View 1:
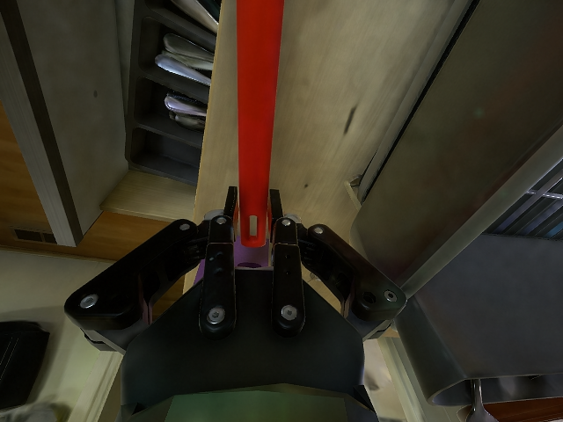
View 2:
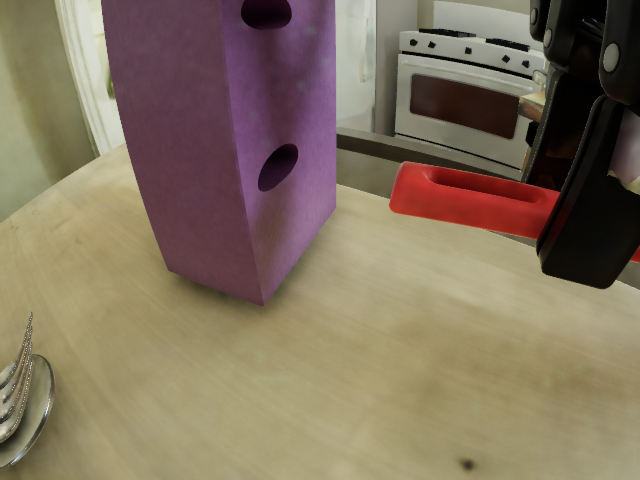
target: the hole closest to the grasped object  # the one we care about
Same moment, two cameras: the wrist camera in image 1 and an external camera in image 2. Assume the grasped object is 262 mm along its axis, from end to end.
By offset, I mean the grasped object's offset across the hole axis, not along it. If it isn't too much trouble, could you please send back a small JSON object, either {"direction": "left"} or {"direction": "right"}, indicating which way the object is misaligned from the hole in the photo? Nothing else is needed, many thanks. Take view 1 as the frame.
{"direction": "right"}
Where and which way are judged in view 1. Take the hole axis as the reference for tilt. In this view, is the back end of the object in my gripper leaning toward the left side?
Yes
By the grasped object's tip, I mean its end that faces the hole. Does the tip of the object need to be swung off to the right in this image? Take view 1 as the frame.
No.
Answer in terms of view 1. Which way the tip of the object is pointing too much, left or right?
It points too much to the right.
